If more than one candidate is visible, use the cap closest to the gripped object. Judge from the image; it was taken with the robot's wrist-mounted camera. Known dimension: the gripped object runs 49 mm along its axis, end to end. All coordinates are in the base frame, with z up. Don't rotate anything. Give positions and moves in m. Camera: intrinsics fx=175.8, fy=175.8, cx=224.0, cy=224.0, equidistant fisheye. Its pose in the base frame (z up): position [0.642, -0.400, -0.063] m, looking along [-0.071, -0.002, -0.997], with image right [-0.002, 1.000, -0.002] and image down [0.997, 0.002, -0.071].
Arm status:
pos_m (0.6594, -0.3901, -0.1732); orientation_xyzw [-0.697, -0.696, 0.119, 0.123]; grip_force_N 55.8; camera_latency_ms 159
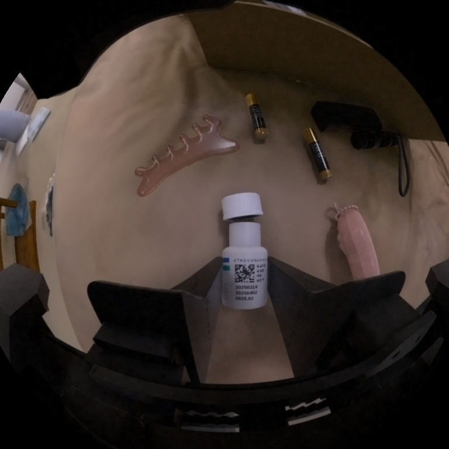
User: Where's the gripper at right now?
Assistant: (0.6594, -0.3901, -0.1732)
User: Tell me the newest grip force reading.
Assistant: 55.8 N
